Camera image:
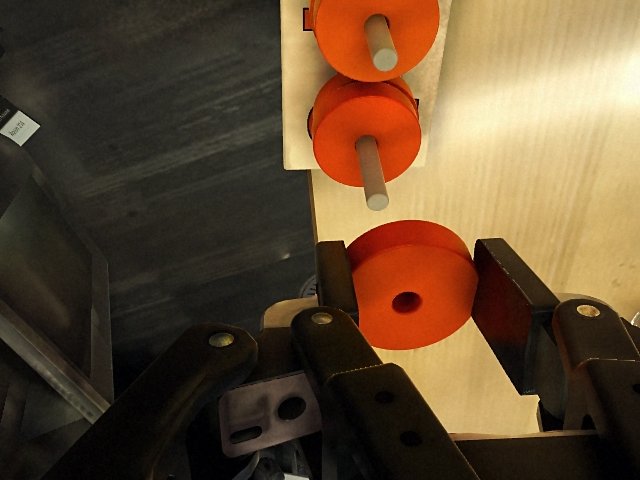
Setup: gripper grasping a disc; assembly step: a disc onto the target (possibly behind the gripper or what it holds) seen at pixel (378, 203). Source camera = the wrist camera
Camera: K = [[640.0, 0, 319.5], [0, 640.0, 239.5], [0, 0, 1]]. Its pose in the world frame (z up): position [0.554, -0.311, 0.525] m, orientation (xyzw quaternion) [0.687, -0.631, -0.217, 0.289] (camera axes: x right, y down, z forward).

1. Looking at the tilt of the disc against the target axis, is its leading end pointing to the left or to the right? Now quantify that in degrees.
1.3° left

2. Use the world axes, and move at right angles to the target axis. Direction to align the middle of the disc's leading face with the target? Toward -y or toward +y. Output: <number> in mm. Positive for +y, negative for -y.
2.1

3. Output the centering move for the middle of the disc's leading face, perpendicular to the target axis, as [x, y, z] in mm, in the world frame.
[-0.7, 2.1, 0.0]

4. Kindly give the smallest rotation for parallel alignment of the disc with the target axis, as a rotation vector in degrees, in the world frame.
[0, -4, 0]

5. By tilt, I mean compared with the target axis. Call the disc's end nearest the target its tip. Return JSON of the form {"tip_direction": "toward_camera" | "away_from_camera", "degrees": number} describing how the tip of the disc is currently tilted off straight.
{"tip_direction": "away_from_camera", "degrees": 4.2}

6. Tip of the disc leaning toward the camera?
No

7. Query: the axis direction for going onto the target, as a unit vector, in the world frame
[0.00, 0.00, -1.00]

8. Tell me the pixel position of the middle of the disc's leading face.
(402, 274)

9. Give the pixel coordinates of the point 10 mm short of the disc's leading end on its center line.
(409, 300)

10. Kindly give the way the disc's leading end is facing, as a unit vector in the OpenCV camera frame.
[-0.07, -0.61, 0.79]

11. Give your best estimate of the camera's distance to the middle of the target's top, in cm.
19.4 cm

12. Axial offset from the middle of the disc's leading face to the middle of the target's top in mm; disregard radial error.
31.0 mm

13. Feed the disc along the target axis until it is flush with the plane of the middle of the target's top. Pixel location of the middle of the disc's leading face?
(385, 201)

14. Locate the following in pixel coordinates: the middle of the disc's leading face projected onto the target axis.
(393, 276)

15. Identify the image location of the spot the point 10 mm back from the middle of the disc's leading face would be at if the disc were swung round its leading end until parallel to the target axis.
(408, 302)
